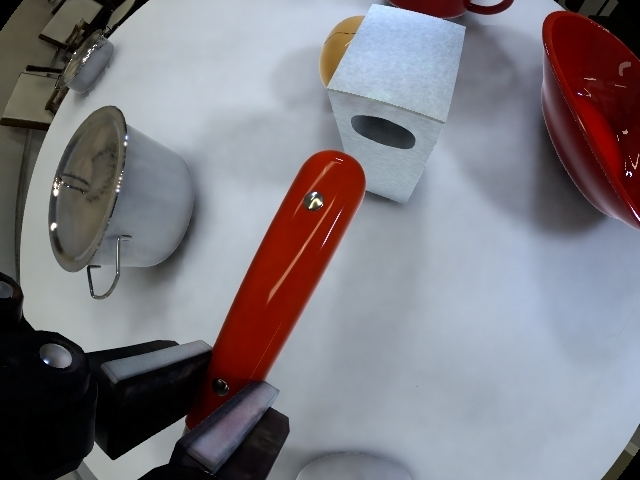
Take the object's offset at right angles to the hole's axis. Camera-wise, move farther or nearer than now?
Farther
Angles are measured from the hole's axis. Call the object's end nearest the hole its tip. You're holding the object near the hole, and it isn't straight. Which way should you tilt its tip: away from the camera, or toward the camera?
toward
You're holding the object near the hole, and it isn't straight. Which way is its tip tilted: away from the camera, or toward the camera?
away
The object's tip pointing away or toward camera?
away
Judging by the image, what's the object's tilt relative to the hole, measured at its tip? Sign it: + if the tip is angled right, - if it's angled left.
5°
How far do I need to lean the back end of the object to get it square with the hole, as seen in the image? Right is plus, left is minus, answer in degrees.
5°
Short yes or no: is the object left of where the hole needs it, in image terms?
Yes
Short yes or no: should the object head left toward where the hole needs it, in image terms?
No
